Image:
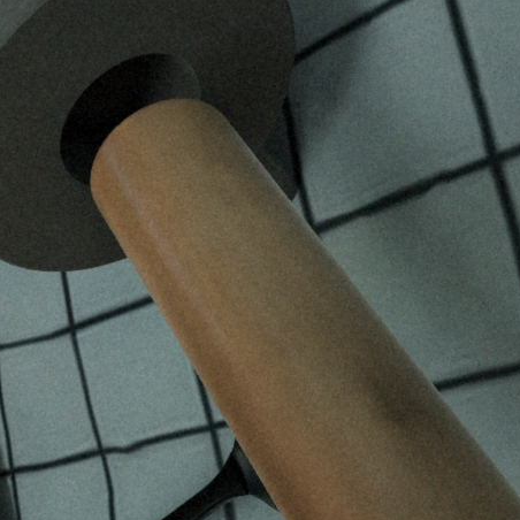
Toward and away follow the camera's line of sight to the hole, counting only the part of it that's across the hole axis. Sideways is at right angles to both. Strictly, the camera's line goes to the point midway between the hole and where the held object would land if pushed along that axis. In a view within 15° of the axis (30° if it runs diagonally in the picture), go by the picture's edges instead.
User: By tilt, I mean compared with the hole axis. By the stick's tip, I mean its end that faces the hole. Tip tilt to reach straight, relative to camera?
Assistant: 6° toward the camera.
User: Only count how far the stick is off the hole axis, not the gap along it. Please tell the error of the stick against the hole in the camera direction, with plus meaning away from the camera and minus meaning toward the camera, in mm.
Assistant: -4.3 mm
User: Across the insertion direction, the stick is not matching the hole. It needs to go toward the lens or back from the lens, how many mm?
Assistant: Back from the lens, 4.3 mm.
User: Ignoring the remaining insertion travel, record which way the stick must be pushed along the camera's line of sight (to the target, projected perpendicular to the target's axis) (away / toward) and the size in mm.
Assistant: Away, 4.3 mm
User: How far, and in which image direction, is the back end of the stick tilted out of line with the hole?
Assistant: 4° to the left
